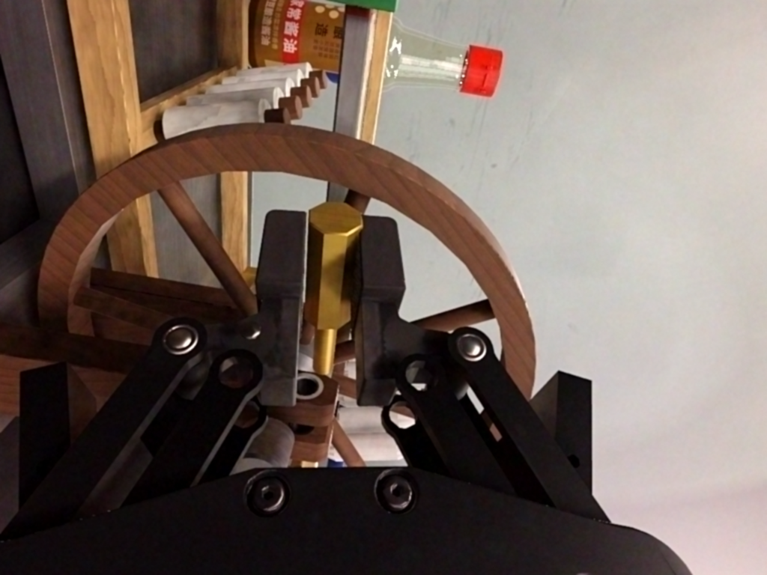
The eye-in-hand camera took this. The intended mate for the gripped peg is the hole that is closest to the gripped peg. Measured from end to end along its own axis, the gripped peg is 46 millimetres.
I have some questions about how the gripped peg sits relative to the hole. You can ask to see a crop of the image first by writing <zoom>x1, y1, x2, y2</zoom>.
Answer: <zoom>210, 250, 390, 430</zoom>
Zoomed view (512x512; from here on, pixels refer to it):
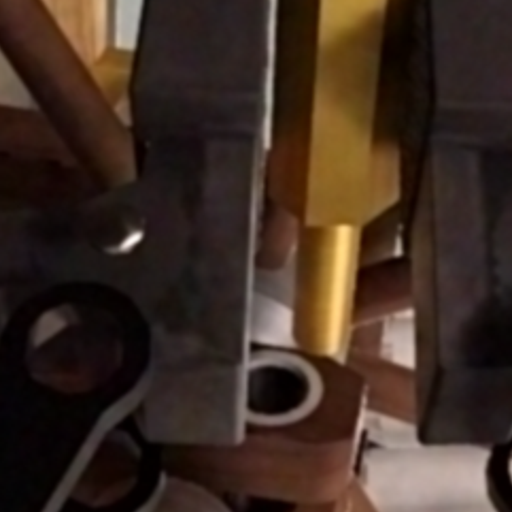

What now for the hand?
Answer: Swing the gripped peg's tail end 10° away from the camera, pivoting on its leading end. Shift the gripped peg 4 mm left and 2 mm toward the camera. Then push it straight in.

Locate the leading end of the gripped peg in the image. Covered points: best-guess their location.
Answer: (319, 337)

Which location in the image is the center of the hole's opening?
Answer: (270, 387)

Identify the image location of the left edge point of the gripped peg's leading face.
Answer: (290, 336)

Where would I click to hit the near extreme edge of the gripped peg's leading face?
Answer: (318, 361)

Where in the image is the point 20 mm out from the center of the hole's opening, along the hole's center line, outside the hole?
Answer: (280, 205)

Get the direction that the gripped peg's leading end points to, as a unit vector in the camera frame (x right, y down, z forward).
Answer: [-0.14, 0.72, 0.68]

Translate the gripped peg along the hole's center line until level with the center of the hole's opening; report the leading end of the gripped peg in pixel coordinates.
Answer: (316, 375)
